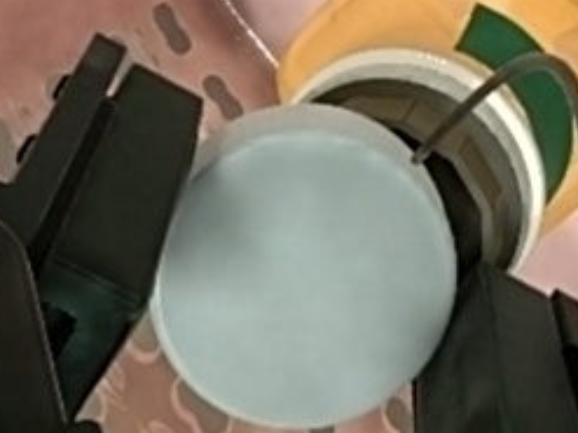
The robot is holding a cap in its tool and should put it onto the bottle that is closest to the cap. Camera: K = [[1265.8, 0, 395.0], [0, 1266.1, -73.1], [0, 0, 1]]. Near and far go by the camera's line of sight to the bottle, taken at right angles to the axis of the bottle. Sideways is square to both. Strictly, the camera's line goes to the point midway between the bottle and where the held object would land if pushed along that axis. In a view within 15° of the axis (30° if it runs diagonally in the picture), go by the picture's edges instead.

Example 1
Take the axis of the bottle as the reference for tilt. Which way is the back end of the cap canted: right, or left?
It's canted right.
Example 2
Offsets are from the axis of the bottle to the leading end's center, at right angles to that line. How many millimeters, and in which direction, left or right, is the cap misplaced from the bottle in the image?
7 mm, left
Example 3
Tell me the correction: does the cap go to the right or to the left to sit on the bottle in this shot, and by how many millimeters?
To the right, 7 millimeters
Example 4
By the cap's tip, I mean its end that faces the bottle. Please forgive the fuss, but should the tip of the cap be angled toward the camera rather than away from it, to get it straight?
Yes
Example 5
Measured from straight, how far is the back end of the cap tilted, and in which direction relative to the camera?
18°, toward the camera
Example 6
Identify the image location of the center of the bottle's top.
[376, 229]
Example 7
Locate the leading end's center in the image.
[299, 248]
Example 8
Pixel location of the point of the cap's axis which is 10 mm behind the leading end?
[303, 276]
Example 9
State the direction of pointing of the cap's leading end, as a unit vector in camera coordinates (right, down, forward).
[-0.13, -0.09, 0.99]
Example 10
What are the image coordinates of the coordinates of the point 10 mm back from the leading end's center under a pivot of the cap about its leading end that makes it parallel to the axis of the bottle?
[273, 285]
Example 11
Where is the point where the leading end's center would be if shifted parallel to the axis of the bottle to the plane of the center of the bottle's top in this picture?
[322, 215]
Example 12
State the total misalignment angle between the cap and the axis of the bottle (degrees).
23°
